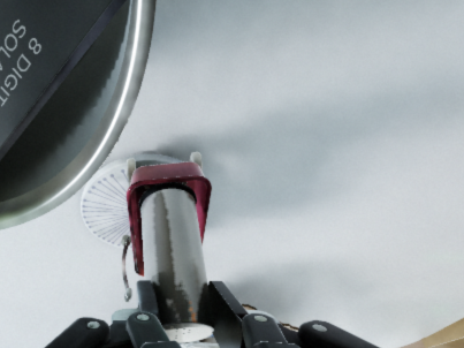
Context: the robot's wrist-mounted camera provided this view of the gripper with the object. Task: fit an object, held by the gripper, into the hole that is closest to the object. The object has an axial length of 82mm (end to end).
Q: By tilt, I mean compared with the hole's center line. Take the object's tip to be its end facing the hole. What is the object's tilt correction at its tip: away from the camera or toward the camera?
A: The tip needs 4° away from the camera.

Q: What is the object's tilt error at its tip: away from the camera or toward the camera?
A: The tip is off by 4° toward the camera.

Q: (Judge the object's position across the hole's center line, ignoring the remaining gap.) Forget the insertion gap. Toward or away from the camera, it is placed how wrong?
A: Too much toward the camera

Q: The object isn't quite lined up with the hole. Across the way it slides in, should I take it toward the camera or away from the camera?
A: away
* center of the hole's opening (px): (167, 236)
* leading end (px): (167, 201)
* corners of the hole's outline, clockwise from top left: (129, 186), (209, 179), (195, 272), (138, 275)
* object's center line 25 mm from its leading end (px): (170, 236)
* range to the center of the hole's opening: 23.5 cm
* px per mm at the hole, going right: 1.5
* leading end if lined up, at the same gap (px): (167, 238)
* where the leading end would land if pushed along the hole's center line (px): (167, 199)
